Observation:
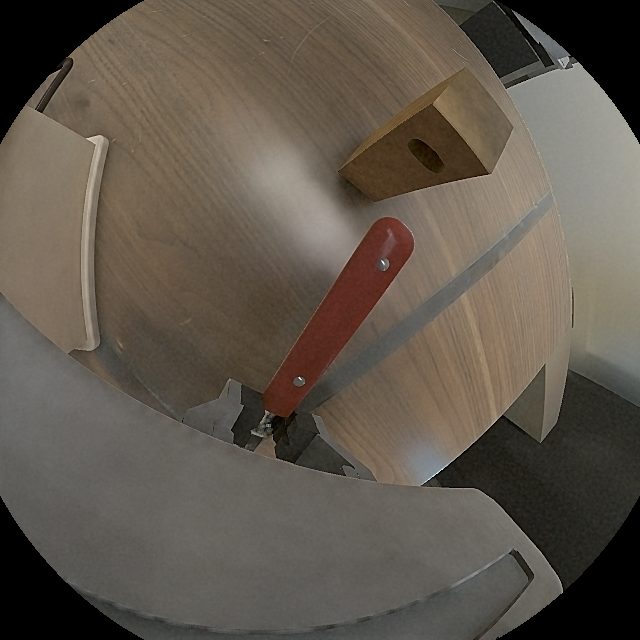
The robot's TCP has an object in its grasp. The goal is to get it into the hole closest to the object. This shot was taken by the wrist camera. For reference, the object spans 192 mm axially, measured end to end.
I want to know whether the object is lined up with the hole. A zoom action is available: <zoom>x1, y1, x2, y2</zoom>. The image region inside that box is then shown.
<zoom>250, 80, 600, 430</zoom>
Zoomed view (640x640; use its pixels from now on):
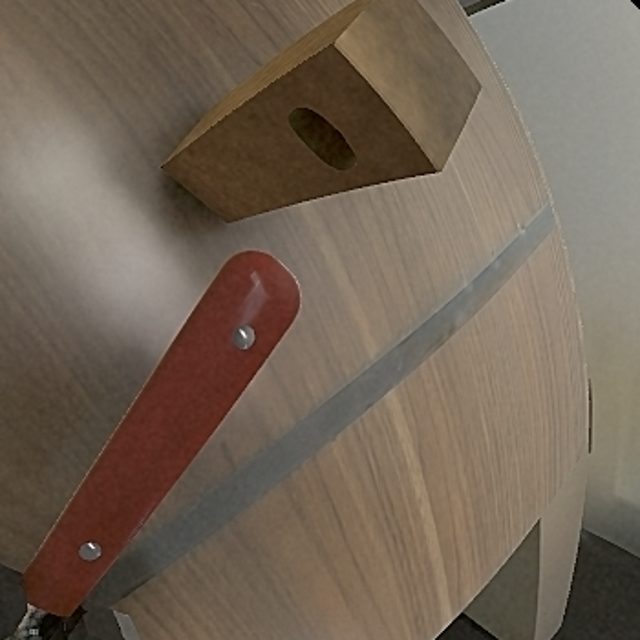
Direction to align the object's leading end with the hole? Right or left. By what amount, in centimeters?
Left, 0.7 cm
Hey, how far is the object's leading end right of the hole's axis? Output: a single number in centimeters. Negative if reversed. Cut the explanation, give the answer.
0.7
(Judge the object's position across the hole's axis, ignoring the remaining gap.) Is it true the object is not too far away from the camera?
Yes
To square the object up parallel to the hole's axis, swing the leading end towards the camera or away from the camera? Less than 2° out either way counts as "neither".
Away
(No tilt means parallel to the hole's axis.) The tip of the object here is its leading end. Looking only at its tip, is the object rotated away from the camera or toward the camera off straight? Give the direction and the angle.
Toward the camera, 4.0°
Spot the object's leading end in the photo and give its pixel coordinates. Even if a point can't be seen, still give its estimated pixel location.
[278, 264]
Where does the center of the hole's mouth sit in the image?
[323, 139]
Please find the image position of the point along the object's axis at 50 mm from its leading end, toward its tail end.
[132, 478]
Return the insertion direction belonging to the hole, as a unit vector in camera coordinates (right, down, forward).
[0.57, -0.81, -0.10]
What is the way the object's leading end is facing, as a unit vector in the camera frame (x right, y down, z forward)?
[0.56, -0.82, -0.17]
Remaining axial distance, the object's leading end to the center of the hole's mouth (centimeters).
3.3 cm
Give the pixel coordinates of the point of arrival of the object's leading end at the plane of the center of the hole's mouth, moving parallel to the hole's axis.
[353, 154]
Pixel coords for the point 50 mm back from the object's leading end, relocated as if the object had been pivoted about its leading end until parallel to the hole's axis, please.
[127, 480]
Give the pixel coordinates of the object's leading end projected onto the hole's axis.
[246, 245]
